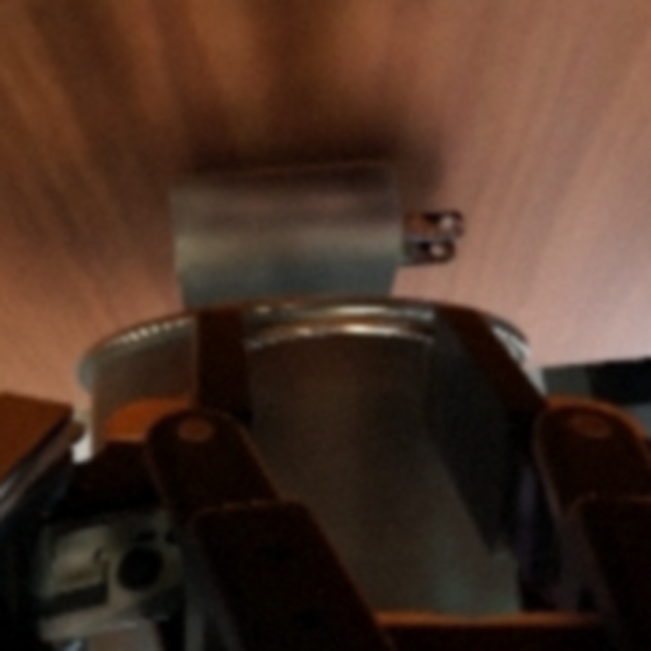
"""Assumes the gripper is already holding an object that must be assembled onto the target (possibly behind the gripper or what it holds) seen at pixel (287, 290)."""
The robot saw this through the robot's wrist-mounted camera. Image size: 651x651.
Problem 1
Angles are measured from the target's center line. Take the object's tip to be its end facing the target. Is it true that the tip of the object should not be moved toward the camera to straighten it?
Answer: Yes
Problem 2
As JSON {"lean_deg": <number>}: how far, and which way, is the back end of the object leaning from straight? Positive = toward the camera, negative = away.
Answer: {"lean_deg": -4}
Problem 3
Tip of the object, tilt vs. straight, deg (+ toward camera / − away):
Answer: 4°
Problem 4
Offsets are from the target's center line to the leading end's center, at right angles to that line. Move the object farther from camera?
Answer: No
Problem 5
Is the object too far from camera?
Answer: Yes
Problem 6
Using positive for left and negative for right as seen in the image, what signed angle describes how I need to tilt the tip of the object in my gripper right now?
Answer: 2°
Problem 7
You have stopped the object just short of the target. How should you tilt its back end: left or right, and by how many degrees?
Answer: Right, 2°
